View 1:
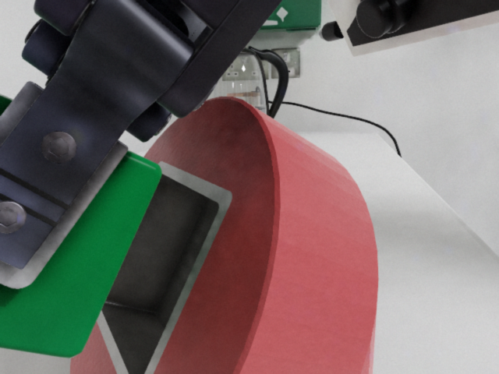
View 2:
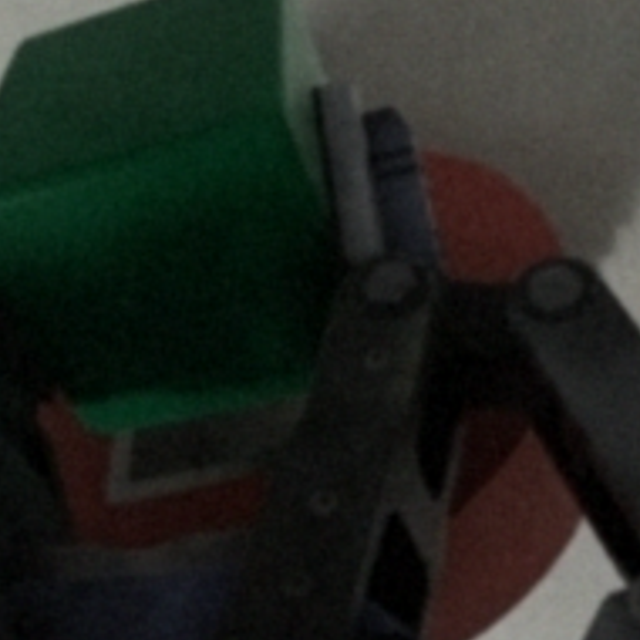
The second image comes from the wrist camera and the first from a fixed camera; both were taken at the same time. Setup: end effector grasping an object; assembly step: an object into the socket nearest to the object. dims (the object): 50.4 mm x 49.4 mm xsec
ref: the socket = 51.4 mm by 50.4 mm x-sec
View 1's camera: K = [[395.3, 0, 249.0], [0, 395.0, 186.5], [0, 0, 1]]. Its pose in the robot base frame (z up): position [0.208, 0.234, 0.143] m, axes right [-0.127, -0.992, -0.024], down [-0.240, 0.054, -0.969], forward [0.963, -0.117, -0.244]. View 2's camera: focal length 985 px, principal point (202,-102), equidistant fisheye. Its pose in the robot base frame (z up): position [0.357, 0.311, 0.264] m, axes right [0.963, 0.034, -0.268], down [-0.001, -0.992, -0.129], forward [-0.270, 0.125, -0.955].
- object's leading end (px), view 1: (109,236)
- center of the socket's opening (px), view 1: (149,261)
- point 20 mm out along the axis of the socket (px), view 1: (84,243)
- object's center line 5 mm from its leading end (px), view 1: (92,231)
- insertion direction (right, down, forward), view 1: [0.76, 0.36, 0.55]
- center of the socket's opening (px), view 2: (263,345)
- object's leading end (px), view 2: (240,305)
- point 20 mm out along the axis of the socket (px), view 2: (216,272)
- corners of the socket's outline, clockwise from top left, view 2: (155,290), (380,215), (408,411), (126,483)
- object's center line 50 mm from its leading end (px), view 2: (123,71)
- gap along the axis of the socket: 0.014 m
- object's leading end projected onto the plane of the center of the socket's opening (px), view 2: (273,355)
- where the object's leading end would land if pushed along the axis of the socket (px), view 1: (152,249)
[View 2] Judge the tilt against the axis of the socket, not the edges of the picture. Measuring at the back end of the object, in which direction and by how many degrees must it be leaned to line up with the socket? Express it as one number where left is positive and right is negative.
+4°
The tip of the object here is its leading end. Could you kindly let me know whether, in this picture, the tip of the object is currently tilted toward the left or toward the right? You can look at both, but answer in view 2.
The tip is tilted toward the left.
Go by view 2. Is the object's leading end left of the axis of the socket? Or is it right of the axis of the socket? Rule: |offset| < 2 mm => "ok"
ok
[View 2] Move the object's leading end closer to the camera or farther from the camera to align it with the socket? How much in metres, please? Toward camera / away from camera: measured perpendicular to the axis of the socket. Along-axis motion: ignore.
farther, 0.004 m
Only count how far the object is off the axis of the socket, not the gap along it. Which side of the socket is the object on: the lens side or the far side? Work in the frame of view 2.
the lens side
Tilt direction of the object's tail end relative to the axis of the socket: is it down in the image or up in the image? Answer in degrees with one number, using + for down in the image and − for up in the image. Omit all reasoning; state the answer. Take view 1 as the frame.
-1
